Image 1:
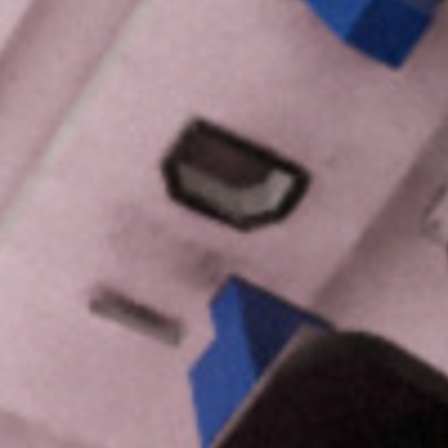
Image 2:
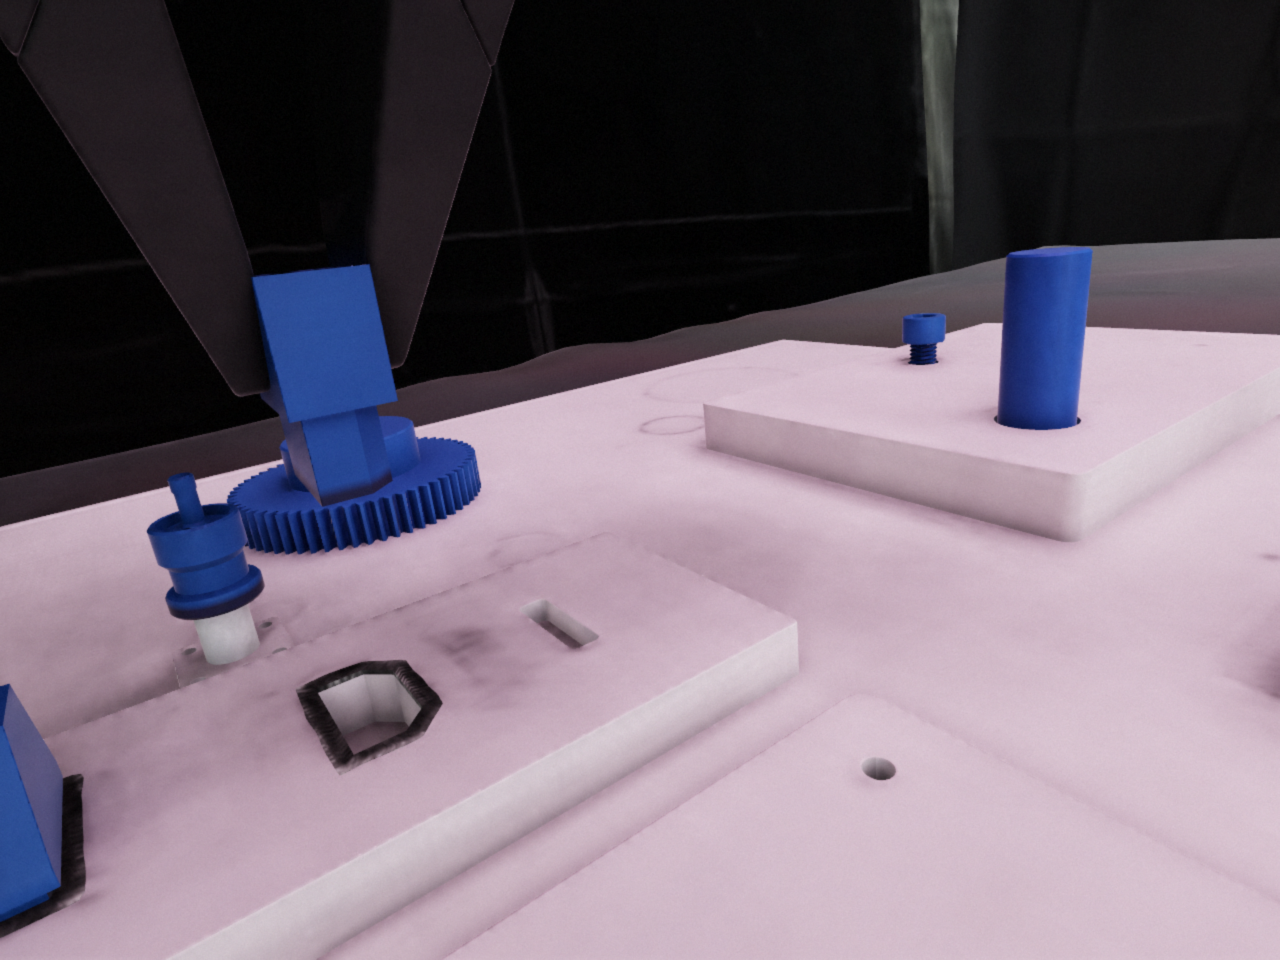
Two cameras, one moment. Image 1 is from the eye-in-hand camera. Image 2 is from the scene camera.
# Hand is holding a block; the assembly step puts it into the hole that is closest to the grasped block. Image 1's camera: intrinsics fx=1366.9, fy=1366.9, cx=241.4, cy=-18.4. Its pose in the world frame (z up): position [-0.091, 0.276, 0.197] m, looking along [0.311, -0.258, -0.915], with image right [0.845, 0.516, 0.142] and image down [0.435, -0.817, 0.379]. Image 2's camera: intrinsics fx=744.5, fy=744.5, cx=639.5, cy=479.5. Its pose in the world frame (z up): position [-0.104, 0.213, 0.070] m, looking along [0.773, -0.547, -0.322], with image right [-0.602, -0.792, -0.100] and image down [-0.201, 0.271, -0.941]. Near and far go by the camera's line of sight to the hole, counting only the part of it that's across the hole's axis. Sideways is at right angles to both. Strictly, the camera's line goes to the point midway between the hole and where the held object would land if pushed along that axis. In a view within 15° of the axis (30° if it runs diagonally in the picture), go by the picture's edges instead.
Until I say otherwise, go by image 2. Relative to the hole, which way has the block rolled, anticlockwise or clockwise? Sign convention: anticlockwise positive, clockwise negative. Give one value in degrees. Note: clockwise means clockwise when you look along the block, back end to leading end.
-4
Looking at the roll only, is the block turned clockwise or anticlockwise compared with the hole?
clockwise
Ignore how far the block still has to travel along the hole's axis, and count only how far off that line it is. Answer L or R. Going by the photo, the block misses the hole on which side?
R
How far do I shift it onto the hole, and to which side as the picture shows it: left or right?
3 mm to the left
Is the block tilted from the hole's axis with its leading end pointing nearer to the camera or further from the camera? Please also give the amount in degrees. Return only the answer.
0°
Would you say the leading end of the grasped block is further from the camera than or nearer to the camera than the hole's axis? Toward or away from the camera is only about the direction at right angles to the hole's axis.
further
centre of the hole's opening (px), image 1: (230, 179)
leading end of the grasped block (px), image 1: (265, 322)
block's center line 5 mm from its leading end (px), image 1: (271, 345)
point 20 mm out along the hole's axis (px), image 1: (249, 252)
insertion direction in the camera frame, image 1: [-0.14, -0.38, 0.91]
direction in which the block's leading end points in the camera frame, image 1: [-0.14, -0.38, 0.91]
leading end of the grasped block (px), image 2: (344, 480)
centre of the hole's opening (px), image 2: (370, 703)
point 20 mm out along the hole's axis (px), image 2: (334, 564)
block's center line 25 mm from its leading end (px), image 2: (295, 273)
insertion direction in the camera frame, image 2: [0.10, 0.94, 0.32]
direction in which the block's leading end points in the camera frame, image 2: [0.10, 0.94, 0.32]
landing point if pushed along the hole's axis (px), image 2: (392, 678)
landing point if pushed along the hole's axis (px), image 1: (236, 210)
